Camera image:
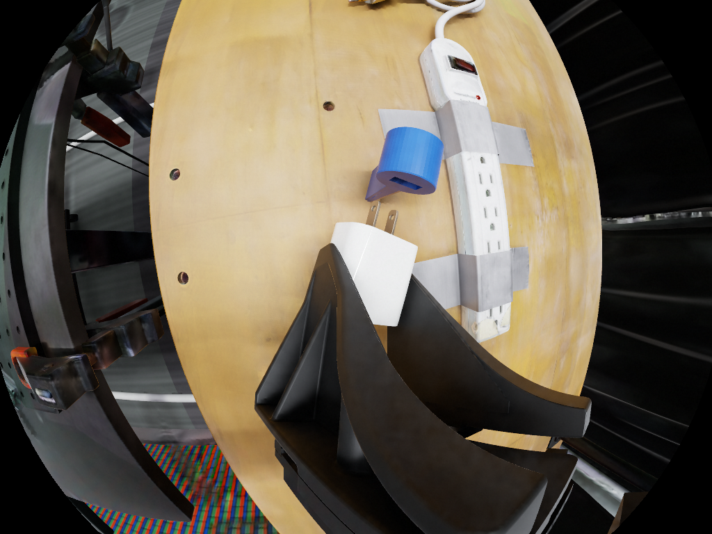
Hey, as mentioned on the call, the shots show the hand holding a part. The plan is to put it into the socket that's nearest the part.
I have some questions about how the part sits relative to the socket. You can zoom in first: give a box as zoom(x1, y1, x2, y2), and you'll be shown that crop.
zoom(300, 130, 490, 320)
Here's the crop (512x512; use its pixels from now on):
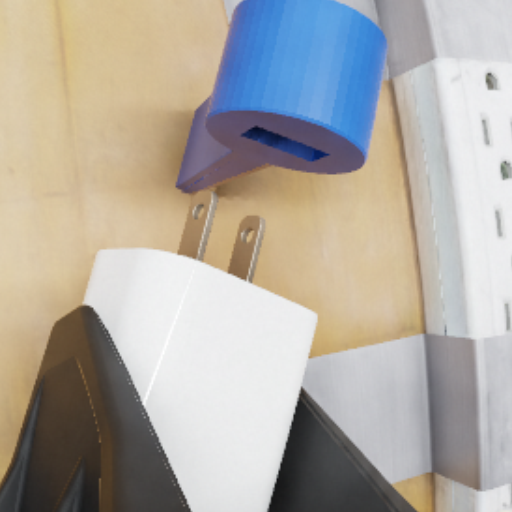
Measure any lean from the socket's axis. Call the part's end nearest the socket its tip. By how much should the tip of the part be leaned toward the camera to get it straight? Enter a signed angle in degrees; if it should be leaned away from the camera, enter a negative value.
4°
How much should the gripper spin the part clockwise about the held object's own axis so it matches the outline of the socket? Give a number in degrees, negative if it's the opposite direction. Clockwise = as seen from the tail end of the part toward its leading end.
-21
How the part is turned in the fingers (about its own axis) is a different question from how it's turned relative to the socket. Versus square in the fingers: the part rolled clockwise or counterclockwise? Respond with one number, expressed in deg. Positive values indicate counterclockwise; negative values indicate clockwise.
-6
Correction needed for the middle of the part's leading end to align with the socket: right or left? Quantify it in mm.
7.2 mm right
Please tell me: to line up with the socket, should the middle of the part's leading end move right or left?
Right
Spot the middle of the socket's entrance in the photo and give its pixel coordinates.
x=284, y=144
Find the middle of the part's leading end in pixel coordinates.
x=231, y=204
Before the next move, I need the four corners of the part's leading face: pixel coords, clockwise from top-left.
x=193, y=191, x=214, y=188, x=268, y=217, x=247, y=218
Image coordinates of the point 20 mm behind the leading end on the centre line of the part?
x=205, y=305
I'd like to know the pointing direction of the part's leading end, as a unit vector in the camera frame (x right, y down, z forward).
[0.26, -0.97, 0.02]
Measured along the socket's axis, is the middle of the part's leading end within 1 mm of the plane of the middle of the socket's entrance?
No
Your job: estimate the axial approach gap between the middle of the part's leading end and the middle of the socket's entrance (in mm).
14.1
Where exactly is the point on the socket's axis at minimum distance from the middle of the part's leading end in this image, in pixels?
x=268, y=213
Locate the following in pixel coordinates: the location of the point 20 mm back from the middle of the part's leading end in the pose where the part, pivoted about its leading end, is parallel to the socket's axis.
x=206, y=306
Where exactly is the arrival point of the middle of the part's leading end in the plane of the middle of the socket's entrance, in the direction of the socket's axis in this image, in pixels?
x=248, y=136
